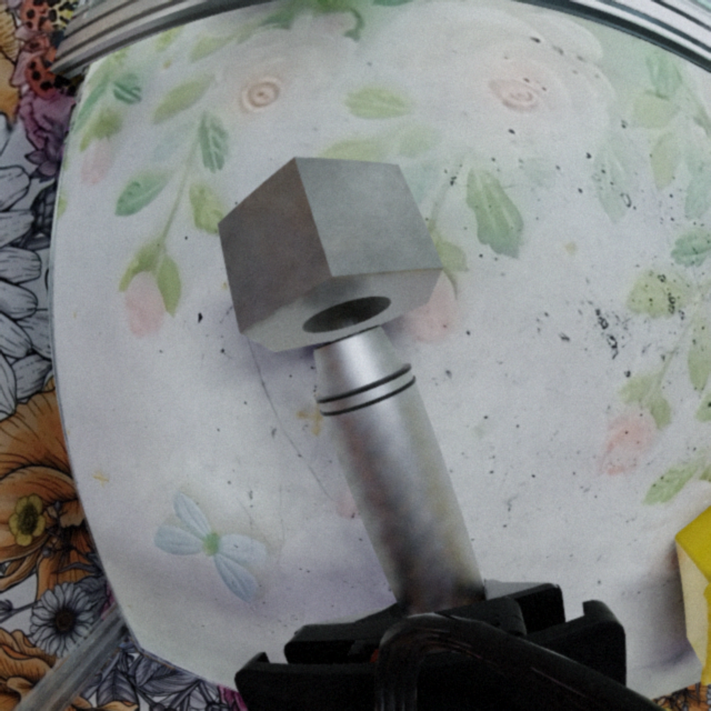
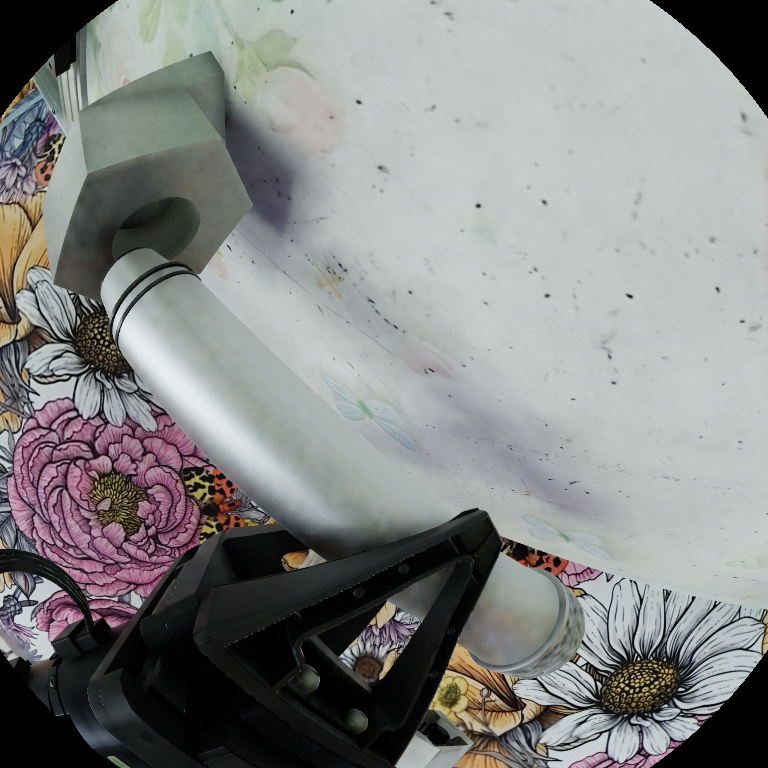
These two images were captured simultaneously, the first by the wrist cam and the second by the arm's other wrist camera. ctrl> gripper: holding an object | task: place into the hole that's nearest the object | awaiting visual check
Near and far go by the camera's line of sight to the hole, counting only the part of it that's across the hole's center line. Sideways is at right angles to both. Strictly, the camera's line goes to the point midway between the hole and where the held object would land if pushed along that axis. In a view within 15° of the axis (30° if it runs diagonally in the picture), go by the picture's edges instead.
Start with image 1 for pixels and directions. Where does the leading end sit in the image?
(346, 336)
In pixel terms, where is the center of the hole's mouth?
(347, 315)
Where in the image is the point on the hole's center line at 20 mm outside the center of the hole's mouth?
(362, 365)
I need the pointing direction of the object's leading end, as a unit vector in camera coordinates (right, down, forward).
[-0.34, -0.94, -0.05]
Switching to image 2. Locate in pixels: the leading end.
(129, 276)
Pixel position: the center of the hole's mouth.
(157, 236)
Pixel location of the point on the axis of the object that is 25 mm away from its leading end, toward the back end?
(167, 324)
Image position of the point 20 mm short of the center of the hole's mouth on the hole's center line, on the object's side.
(175, 275)
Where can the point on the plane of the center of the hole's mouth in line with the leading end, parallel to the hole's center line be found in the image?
(121, 255)
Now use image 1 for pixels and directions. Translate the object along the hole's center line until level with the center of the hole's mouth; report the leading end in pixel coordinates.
(337, 307)
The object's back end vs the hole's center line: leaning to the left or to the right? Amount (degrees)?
Right, 3 degrees
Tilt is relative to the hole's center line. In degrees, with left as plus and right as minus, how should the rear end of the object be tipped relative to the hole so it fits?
+3°
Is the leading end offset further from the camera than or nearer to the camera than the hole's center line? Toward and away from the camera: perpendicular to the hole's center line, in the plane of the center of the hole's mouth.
Nearer
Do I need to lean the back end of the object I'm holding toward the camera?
Yes.
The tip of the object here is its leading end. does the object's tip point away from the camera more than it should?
no
